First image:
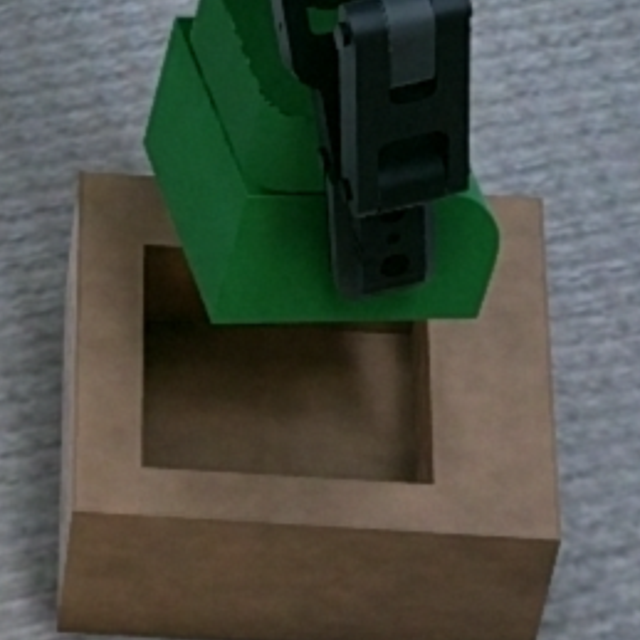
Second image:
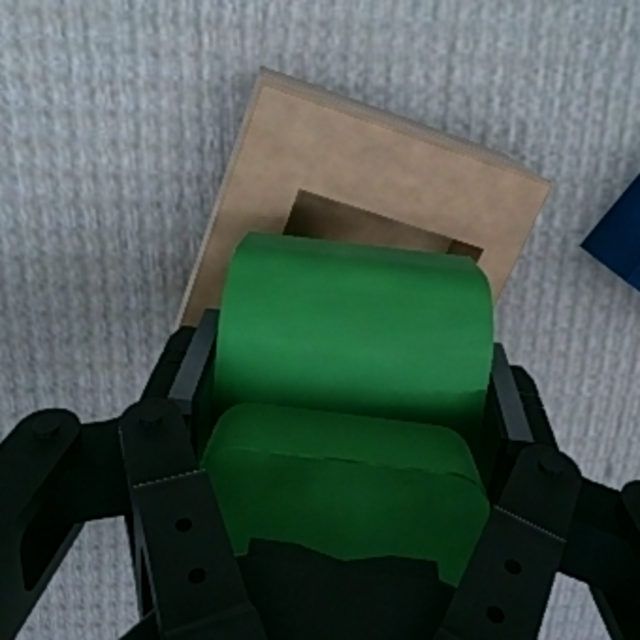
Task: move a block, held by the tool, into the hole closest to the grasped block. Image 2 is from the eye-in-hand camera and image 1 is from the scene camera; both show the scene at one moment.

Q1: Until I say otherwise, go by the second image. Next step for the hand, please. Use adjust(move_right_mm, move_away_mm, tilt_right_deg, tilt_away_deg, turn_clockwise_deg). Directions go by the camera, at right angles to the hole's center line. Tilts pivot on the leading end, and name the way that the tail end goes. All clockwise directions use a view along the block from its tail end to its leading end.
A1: adjust(7.3, 6.5, 4, 11, 13)
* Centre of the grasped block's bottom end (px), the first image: [307, 229]
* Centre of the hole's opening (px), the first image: [286, 362]
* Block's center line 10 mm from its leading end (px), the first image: [317, 195]
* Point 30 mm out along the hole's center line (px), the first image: [300, 279]
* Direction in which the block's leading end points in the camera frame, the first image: [-0.14, 0.73, 0.66]
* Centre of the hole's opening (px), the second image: [358, 306]
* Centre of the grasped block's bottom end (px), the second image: [346, 350]
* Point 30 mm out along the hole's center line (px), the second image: [372, 351]
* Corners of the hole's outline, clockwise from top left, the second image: [299, 188], [484, 248], [409, 410], [234, 363]
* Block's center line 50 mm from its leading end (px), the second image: [346, 435]
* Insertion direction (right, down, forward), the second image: [-0.09, -0.30, 0.95]
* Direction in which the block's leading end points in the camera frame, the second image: [0.04, -0.14, 0.99]
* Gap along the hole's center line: 36 mm
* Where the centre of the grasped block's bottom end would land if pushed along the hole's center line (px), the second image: [332, 296]
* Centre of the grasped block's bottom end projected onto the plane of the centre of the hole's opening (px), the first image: [290, 330]
